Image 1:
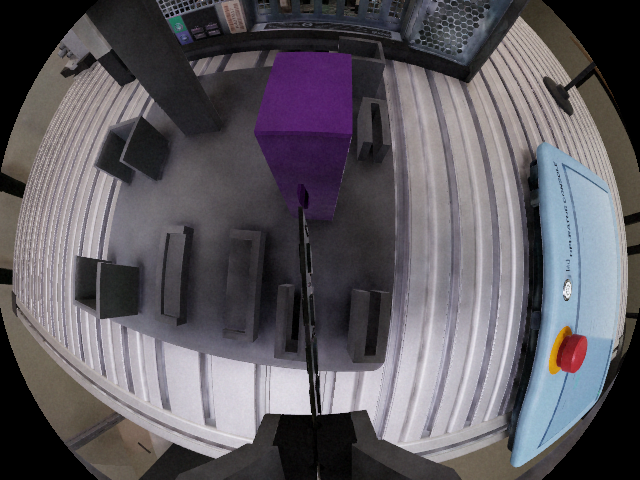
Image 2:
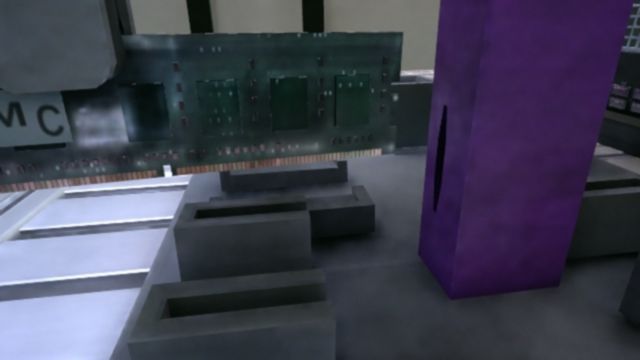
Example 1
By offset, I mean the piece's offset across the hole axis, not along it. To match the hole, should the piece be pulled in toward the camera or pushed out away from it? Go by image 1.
Pushed out
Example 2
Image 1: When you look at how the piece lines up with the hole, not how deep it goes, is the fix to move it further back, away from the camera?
Yes
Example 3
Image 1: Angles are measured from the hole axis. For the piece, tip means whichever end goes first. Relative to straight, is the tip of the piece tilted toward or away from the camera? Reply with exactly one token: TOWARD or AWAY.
AWAY
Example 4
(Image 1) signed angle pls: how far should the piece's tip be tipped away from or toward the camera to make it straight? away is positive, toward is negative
-2°
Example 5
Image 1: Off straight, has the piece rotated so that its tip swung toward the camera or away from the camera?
Away from the camera
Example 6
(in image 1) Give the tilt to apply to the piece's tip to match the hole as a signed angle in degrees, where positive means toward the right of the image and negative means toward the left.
+8°
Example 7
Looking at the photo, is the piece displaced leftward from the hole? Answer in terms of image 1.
No
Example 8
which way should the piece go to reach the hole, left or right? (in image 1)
left
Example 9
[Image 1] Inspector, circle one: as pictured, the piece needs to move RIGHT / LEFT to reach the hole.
Left
